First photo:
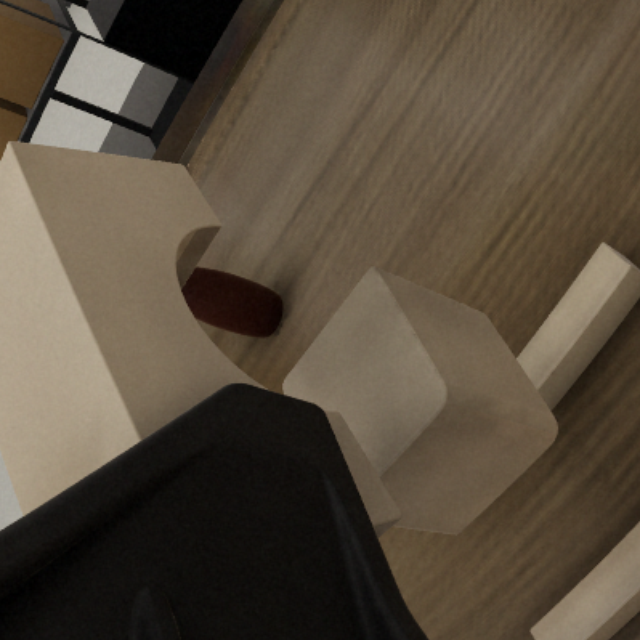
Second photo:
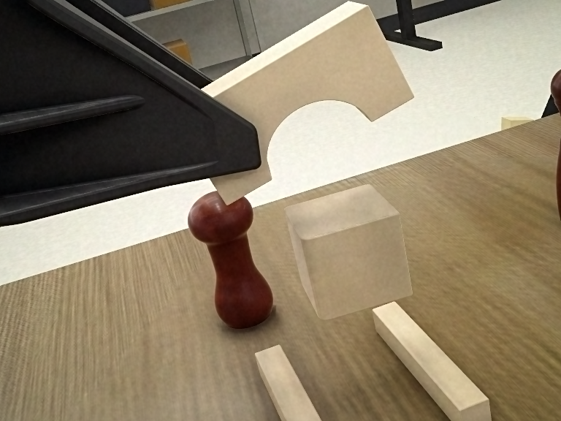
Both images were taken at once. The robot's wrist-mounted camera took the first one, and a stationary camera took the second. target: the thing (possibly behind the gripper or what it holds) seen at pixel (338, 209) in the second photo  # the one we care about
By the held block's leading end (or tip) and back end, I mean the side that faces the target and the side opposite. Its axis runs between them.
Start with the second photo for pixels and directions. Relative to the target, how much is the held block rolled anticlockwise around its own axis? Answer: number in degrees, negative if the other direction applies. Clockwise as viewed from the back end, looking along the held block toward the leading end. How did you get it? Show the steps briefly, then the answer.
Across its leading end, its midline runs from [226, 191] to [402, 89]
Matched to the target, that would run from [226, 193] to [400, 88]
So it's rolled about 5° clockwise
Answer: -5
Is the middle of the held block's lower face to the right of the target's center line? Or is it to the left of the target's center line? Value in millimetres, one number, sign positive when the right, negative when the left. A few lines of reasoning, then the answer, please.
Leading end at [313, 141], target at [338, 209]
Gap along the axis ≈ 22.8 mm
Pushed straight on, it lands at [327, 208]
Its miss has a component of 10.2 px to the left
Scale that way ≈ 3.18 px/mm
Offset = 10.2 / 3.18 = 3.2 mm
Answer: -3.2
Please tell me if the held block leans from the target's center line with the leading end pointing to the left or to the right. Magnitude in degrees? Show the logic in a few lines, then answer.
Leading end at [313, 141]
20 mm back along its center line: [280, 84]
If it were straight, that would be at [299, 77]
The difference has a component of 20.0 px to the left
At about 3.4 px/mm, that's 20.0 / 3.4 = 5.9 mm
Its back end leans asin(5.9 / 20) = 17° that way, so its leading end points to the right
Answer: 17° right
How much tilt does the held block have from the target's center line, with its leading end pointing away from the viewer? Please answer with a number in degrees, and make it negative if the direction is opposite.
-2
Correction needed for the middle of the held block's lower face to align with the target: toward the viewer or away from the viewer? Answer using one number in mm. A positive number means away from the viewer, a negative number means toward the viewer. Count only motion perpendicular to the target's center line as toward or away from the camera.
-2.8
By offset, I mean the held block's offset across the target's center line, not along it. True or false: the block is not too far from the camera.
False
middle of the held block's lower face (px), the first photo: [226, 384]
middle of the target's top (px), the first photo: [354, 389]
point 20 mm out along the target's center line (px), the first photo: [250, 359]
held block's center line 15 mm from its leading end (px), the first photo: [136, 390]
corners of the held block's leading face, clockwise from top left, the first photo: [183, 163], [404, 517], [271, 625], [108, 295]
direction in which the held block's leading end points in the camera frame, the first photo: [0.79, 0.01, 0.62]
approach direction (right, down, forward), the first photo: [0.84, 0.26, 0.47]
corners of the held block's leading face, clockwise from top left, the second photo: [225, 178], [391, 82], [415, 97], [226, 206]
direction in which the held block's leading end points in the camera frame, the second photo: [0.50, 0.81, 0.32]
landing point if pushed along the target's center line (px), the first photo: [347, 416]
